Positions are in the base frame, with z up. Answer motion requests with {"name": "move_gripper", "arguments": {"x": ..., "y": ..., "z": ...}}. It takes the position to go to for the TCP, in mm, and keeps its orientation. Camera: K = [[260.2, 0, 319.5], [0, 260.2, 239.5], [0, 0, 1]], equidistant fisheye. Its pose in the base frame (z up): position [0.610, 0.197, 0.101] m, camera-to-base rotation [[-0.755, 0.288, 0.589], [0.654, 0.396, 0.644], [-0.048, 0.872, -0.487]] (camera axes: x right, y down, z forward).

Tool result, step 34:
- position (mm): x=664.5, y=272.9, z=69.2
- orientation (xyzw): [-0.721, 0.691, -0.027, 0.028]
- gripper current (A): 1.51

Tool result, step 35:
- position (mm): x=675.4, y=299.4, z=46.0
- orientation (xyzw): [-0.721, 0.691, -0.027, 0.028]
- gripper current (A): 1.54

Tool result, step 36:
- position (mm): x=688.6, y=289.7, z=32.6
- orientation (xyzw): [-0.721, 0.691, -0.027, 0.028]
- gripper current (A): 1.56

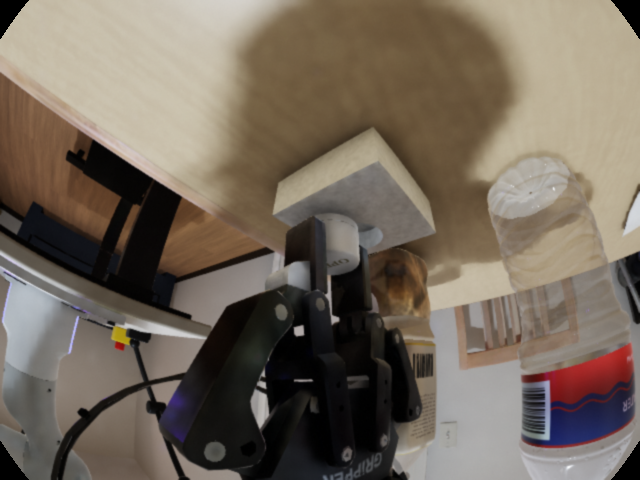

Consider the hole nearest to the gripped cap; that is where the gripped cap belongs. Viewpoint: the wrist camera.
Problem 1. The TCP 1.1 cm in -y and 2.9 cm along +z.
{"name": "move_gripper", "arguments": {"x": 688.6, "y": 278.7, "z": 61.6}}
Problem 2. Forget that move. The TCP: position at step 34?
x=664.5, y=272.9, z=69.2
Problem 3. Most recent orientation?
[-0.721, 0.691, -0.027, 0.028]
